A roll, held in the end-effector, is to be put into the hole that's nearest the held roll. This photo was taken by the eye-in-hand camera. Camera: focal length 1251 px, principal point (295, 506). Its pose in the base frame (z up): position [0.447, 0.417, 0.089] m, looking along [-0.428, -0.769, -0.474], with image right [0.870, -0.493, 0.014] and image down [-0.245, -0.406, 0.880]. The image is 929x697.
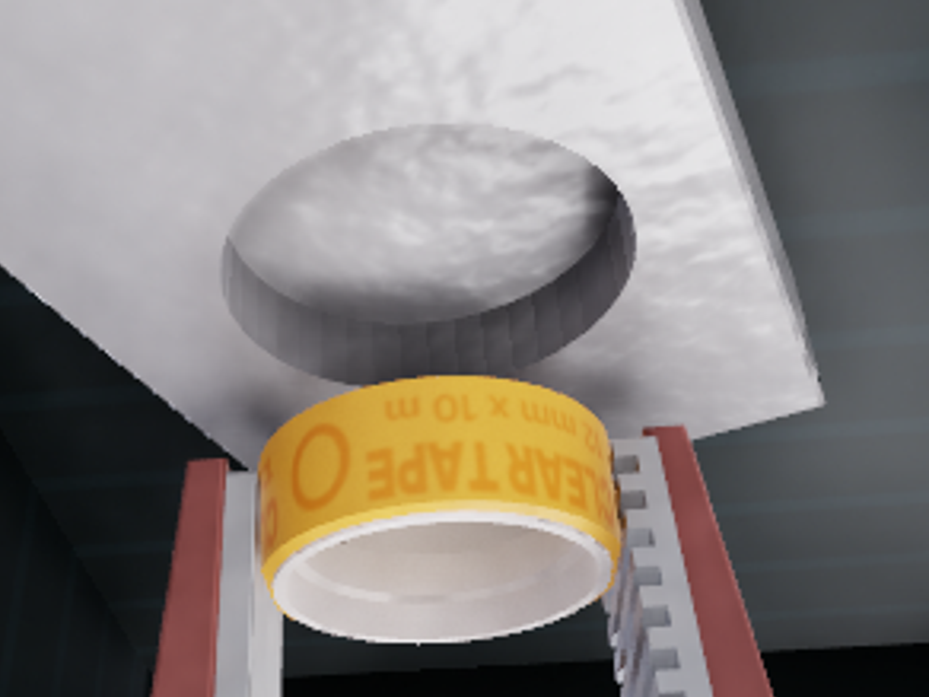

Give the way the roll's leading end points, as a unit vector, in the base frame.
[0.02, 0.04, -1.00]

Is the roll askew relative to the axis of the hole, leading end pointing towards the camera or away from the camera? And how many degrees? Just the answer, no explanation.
3° towards

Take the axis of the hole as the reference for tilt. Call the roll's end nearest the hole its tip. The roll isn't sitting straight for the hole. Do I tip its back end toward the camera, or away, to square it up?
Toward

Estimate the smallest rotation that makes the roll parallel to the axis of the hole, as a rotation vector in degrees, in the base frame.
[-2, 1, 0]

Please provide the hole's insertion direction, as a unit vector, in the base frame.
[0.00, 0.00, -1.00]

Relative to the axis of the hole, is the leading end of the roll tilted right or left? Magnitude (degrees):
0°

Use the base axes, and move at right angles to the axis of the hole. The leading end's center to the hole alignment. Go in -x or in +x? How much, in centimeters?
0.9 cm +x

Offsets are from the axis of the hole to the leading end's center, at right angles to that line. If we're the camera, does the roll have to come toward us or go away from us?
toward us

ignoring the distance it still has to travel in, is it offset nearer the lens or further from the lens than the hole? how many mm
further from the lens, 21 mm

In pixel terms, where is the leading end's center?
(431, 460)

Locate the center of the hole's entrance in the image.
(425, 275)

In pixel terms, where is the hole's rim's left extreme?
(222, 295)

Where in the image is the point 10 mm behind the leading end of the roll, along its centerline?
(438, 552)

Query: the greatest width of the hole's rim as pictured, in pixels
418

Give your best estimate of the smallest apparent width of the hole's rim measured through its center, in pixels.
263

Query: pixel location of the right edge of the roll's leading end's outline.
(607, 446)

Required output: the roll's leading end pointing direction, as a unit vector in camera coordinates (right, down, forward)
[-0.02, -0.90, 0.43]

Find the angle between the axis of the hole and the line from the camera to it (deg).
52

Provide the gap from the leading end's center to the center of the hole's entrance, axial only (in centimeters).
0.6

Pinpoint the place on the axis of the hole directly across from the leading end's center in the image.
(430, 333)

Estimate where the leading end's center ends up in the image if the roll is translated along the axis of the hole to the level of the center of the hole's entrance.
(427, 408)

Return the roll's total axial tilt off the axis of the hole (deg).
3
